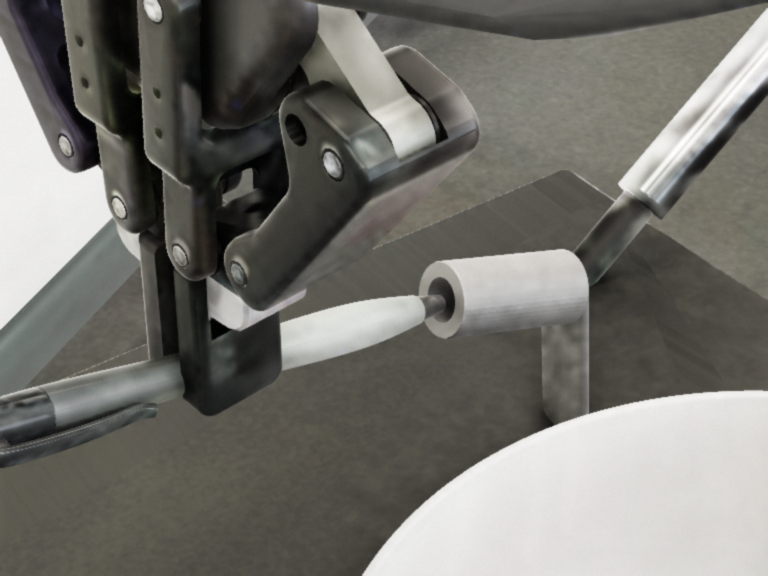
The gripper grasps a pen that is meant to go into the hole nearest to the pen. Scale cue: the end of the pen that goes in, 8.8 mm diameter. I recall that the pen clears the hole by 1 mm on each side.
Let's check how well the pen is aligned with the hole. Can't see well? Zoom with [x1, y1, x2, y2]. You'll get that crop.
[290, 220, 470, 400]
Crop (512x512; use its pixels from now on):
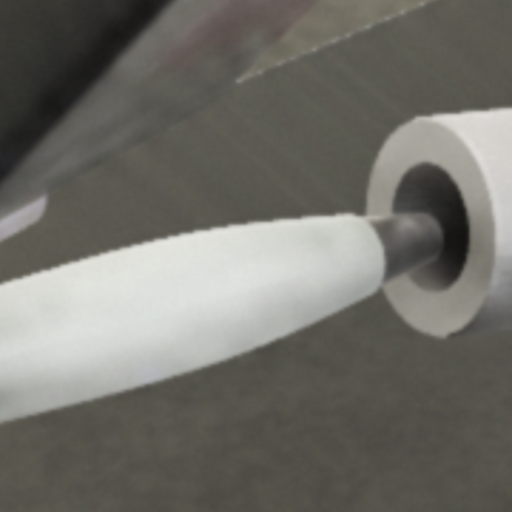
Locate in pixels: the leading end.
[428, 236]
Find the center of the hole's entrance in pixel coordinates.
[430, 227]
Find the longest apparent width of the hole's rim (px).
131 px
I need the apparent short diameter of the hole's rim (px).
77 px
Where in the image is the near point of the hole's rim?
[468, 223]
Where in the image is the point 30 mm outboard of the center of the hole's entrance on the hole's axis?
[128, 260]
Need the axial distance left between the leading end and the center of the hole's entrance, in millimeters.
1 mm
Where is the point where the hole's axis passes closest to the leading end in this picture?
[417, 228]
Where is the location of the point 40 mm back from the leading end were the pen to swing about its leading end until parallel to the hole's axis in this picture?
[19, 281]
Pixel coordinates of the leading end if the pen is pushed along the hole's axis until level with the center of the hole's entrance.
[440, 234]
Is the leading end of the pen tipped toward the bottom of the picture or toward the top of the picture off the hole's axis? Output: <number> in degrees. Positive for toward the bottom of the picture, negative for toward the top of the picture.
-7
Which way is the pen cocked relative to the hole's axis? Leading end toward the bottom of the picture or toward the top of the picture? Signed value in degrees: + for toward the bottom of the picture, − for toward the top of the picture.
-7
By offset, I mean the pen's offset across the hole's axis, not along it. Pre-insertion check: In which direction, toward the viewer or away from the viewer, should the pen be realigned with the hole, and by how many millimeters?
Away from the viewer, 1 mm
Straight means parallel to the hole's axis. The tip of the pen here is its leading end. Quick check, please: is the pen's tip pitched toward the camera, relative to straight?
No
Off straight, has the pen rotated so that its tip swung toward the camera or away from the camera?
Away from the camera
